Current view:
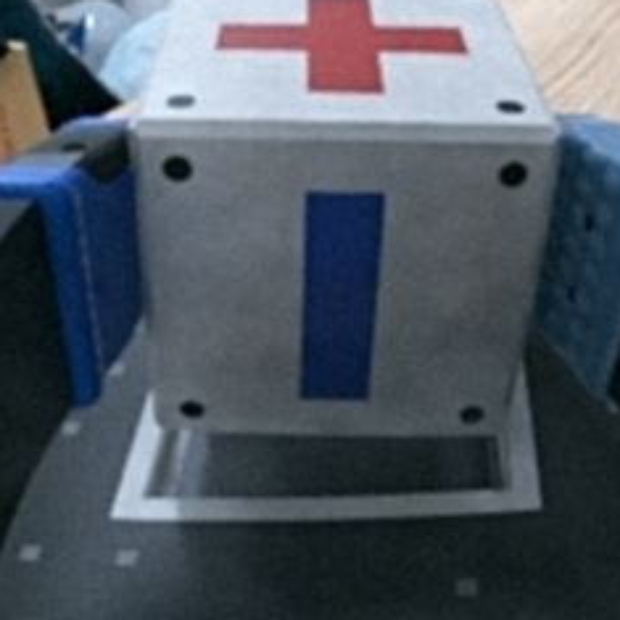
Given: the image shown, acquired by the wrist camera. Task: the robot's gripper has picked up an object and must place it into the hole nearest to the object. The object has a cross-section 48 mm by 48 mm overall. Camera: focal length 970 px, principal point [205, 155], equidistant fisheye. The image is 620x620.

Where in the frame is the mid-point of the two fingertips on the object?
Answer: [335, 156]
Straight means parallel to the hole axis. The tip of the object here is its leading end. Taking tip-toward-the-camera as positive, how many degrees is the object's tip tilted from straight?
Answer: -2.4 degrees
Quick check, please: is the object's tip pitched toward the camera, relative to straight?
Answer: No
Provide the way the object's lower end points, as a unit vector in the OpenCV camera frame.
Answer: [0.03, 0.86, 0.50]
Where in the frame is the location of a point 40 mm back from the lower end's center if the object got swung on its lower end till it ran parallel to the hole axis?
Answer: [293, 92]
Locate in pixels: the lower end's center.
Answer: [329, 328]
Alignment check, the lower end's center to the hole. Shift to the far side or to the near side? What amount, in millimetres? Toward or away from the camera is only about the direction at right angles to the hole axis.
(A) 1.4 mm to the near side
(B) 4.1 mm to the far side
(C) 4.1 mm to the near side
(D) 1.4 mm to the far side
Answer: C
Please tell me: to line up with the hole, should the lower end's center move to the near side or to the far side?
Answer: Near side
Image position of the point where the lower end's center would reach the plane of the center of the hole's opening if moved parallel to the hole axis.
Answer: [333, 357]
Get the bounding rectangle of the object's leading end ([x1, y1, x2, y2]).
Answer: [153, 235, 505, 442]
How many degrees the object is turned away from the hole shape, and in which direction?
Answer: 4.0° counterclockwise
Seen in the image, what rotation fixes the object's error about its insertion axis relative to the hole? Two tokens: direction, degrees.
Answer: clockwise 4.0
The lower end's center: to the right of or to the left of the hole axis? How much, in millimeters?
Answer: Right, 0.4 mm
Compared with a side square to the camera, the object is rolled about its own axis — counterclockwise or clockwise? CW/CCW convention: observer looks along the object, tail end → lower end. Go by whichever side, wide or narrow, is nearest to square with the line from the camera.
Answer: Counterclockwise
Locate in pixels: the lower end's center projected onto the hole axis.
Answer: [329, 345]
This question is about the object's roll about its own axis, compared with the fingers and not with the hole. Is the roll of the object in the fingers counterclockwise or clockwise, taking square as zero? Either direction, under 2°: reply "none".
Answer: Clockwise
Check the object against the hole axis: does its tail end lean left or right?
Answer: Right
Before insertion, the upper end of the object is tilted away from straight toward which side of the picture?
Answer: Right
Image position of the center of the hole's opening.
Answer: [333, 374]
